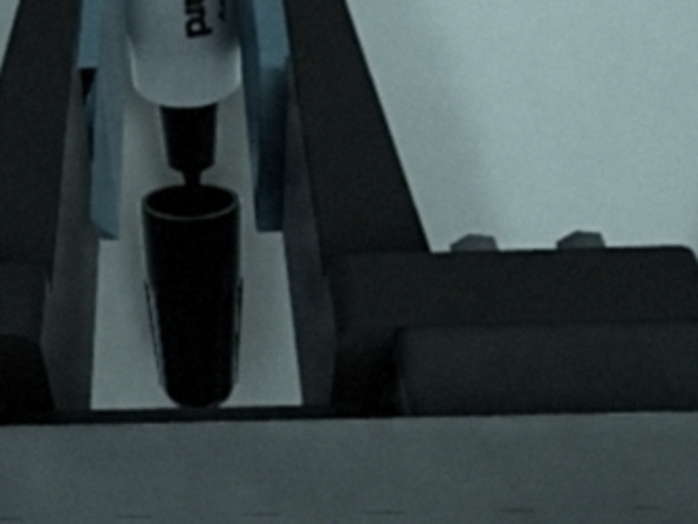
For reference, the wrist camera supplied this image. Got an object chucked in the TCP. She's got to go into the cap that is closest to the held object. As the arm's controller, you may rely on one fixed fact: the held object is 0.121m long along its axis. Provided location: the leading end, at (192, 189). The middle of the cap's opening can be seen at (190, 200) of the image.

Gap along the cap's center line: 2 mm
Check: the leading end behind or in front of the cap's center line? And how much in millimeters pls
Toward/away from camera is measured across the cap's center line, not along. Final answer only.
0 mm
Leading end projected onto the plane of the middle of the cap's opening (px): (193, 200)
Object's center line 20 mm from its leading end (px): (186, 78)
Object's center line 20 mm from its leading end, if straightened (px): (187, 63)
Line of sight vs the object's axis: 53 deg
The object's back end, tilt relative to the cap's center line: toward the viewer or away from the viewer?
Toward
